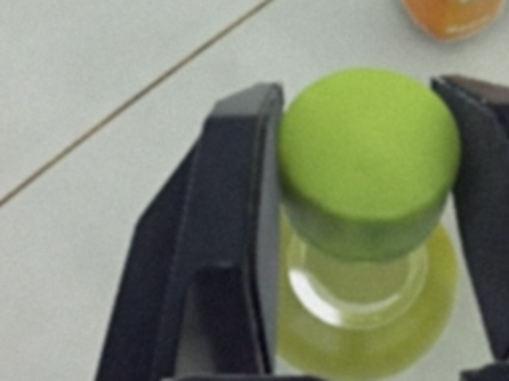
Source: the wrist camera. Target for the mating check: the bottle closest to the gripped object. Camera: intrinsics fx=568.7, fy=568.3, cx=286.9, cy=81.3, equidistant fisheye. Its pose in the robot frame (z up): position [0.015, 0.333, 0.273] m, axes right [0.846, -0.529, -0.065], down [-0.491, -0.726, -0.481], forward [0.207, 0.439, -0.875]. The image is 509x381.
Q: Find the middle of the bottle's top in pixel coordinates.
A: [362, 244]
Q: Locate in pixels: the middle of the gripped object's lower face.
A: [363, 191]
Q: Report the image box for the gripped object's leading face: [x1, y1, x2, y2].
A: [281, 125, 444, 267]
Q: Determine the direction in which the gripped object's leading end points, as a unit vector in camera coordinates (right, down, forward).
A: [0.06, 0.63, 0.77]
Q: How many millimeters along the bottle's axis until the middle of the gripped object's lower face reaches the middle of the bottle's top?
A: Hard to tell when looking along the axis: roughly 9 to 21 mm. A look from the side would settle it.
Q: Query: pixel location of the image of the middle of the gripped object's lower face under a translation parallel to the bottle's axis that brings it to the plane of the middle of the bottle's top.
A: [359, 210]
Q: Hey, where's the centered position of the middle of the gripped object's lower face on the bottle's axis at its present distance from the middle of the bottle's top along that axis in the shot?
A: [367, 228]
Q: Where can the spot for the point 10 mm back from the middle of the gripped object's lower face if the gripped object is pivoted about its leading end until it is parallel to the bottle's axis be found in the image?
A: [366, 172]
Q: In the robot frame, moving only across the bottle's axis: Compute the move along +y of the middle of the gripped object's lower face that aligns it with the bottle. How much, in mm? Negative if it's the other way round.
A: -6.0
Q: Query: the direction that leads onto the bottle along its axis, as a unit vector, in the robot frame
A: [0.00, 0.00, -1.00]
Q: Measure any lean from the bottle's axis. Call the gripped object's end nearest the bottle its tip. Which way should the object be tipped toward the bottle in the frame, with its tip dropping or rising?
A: rising
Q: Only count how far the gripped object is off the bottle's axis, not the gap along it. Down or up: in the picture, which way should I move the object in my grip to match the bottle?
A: down
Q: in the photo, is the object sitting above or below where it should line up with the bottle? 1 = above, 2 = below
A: 1
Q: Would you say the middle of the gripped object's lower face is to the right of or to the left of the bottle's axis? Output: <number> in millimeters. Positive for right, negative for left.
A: -0.3
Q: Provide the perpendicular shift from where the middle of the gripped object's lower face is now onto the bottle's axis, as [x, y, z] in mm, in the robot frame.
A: [-3.4, -6.0, 0.0]
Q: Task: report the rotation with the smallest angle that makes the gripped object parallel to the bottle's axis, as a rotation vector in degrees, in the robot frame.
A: [9, -6, 0]
